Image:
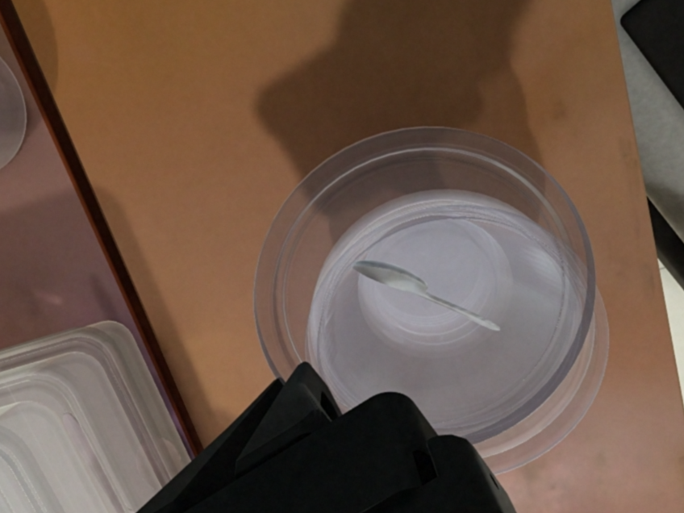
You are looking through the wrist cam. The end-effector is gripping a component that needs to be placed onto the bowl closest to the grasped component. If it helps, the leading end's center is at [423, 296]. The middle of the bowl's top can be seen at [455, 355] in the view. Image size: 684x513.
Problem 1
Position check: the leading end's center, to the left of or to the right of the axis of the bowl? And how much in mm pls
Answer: Left, 5.1 mm
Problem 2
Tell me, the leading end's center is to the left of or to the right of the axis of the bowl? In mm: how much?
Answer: Left, 5.1 mm
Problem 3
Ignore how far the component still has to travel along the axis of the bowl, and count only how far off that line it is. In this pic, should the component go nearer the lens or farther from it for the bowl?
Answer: Farther
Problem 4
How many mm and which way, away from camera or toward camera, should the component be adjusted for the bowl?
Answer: 30.0 mm away from the camera.
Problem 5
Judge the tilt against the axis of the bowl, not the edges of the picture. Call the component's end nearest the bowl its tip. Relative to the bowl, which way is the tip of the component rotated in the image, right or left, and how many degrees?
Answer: Left, 5 degrees
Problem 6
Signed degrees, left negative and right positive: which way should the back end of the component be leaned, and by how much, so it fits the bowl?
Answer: -5°
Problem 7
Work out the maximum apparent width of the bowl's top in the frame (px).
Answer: 305 px
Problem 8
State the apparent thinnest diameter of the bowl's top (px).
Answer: 271 px
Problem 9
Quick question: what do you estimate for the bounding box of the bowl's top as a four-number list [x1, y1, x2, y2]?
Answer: [305, 209, 609, 480]
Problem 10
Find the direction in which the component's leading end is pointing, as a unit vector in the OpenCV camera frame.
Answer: [-0.05, -0.21, 0.98]
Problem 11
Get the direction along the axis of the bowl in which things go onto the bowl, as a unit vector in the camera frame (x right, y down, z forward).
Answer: [0.03, -0.24, 0.97]
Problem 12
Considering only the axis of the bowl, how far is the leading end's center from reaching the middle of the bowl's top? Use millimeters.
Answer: 6.6 mm
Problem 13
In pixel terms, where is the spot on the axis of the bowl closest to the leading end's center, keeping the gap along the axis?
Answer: [458, 364]
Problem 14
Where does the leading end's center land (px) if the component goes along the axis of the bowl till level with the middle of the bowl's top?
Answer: [422, 289]
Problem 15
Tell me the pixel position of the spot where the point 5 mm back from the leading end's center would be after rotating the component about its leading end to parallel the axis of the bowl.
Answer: [425, 301]
